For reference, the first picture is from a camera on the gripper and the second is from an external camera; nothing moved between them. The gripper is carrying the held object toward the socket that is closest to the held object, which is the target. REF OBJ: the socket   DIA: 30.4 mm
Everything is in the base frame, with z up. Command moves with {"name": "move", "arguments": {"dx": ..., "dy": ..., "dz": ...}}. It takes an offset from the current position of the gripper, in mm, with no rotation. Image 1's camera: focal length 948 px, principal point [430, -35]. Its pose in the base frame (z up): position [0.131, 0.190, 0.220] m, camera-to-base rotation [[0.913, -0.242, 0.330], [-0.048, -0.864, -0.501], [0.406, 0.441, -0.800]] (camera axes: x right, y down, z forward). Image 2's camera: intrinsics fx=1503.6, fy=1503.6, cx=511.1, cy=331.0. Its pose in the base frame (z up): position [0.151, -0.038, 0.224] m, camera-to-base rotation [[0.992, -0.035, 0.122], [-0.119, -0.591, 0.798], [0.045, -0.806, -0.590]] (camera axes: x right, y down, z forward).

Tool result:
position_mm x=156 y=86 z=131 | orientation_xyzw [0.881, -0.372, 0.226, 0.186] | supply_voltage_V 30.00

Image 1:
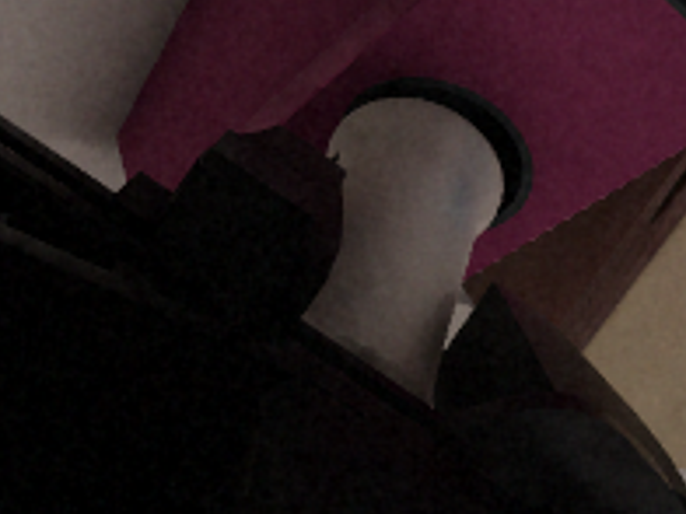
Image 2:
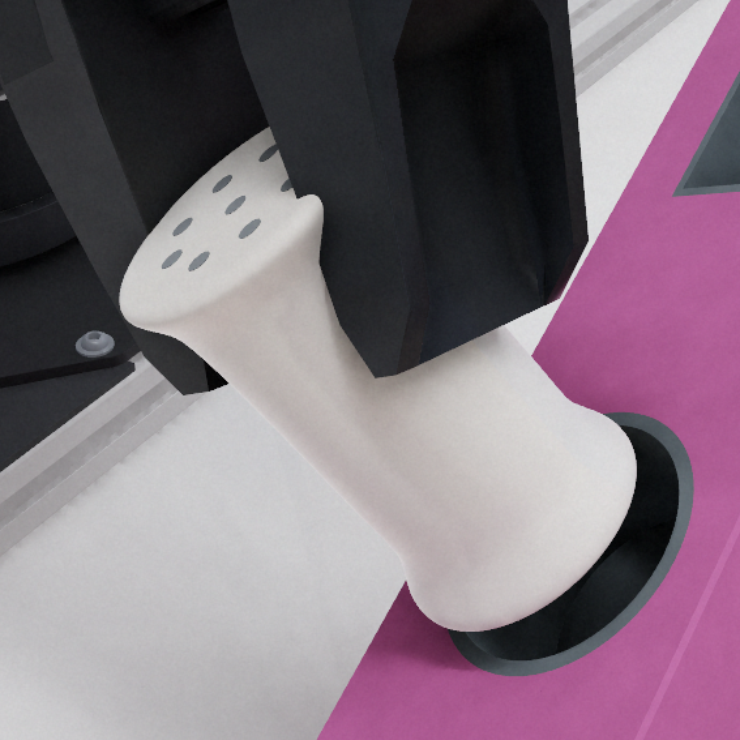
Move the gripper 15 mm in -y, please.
{"name": "move", "arguments": {"dx": 0, "dy": -15, "dz": 0}}
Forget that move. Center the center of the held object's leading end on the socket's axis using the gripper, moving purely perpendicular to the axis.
{"name": "move", "arguments": {"dx": 2, "dy": -1, "dz": 1}}
